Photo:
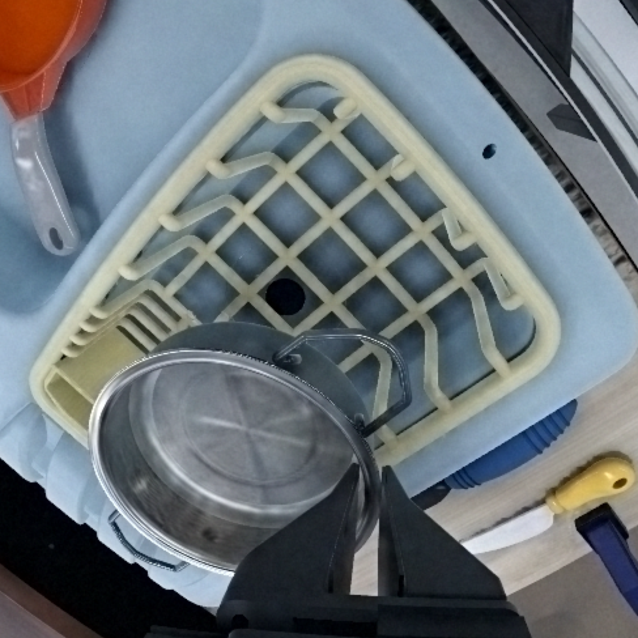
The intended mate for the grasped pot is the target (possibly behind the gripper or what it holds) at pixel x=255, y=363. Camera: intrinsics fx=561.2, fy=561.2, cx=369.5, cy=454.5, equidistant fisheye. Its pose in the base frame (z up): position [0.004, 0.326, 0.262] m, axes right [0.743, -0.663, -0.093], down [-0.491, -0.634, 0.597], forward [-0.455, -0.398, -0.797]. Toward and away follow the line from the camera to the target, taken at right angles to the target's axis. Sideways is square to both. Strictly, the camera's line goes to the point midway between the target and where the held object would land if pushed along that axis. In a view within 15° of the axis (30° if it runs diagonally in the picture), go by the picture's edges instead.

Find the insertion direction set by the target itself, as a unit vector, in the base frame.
[0.00, 0.00, -1.00]
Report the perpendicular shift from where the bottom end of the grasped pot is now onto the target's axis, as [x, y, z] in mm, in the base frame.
[15.6, 14.9, 0.0]
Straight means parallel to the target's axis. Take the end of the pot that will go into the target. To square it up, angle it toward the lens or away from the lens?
Away from the lens
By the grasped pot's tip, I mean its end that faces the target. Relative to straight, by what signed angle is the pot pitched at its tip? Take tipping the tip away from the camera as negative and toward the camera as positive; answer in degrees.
+3.2°
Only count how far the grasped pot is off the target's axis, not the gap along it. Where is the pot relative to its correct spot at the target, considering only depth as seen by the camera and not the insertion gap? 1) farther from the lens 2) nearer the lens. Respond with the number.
1
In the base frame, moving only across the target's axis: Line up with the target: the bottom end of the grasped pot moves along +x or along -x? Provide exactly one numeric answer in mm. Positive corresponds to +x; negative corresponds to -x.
16
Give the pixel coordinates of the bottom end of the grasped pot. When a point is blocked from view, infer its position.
[250, 428]
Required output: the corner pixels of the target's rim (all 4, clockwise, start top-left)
[313, 57], [558, 344], [231, 556], [32, 390]
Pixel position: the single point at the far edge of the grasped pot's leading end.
[214, 498]
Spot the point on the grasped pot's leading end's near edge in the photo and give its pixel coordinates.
[299, 337]
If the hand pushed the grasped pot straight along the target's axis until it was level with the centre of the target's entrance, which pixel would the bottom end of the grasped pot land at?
[256, 414]
